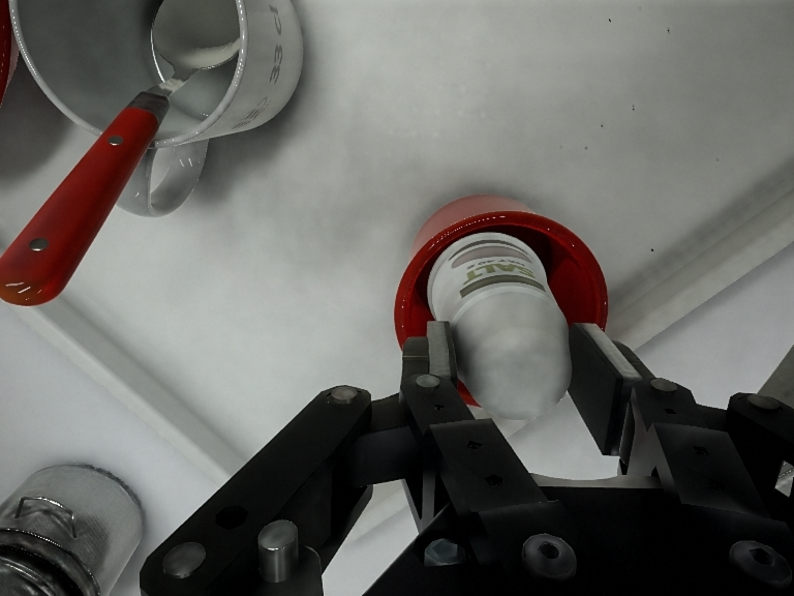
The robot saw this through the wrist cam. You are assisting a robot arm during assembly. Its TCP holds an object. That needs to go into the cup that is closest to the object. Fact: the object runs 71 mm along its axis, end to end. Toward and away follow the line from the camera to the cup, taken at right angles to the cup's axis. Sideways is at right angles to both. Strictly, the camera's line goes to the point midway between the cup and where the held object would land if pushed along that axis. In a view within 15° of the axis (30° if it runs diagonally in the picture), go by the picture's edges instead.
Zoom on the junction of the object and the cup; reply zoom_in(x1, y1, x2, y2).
zoom_in(260, 0, 740, 480)
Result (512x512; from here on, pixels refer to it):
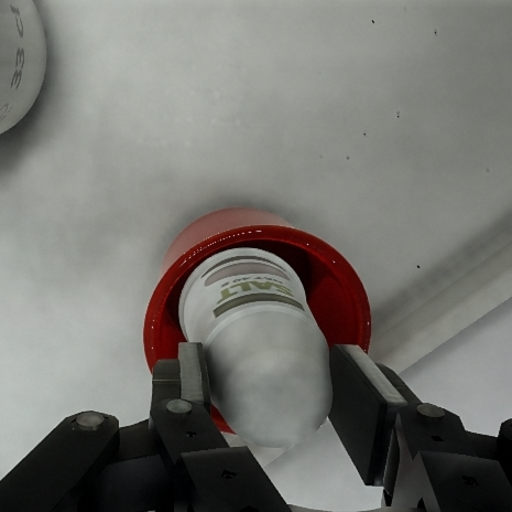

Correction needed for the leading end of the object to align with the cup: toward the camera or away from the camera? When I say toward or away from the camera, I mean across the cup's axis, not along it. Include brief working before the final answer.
Leading end at (241, 308), cup at (256, 337)
Gap along the axis ≈ 19.9 mm
Pushed straight in, it lands at (235, 292)
Its miss has a component of 50.0 px toward the camera
Scale that way ≈ 2.35 px/mm
Offset = 50.0 / 2.35 = 21.3 mm
Answer: away

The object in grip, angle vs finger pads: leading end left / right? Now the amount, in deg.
0°

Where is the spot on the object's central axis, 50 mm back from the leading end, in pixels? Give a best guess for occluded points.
(265, 370)

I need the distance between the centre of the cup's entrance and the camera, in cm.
24.2 cm

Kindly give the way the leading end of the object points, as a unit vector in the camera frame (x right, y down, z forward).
[0.02, -0.36, 0.93]

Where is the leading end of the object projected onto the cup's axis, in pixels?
(264, 357)

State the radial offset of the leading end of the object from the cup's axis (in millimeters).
21.3 mm
